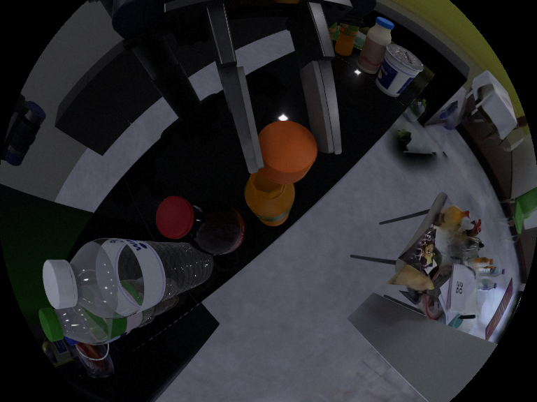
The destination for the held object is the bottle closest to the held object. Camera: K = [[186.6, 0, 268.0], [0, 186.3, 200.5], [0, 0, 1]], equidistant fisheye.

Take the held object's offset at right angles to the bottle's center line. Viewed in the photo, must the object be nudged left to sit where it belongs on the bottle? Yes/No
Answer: Yes
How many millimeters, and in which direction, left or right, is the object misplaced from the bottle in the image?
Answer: 11.5 mm, right
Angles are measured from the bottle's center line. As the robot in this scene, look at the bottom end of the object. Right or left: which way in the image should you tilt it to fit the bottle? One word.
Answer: right
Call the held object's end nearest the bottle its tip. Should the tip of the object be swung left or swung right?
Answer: It should be swung right.
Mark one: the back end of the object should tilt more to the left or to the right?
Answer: left
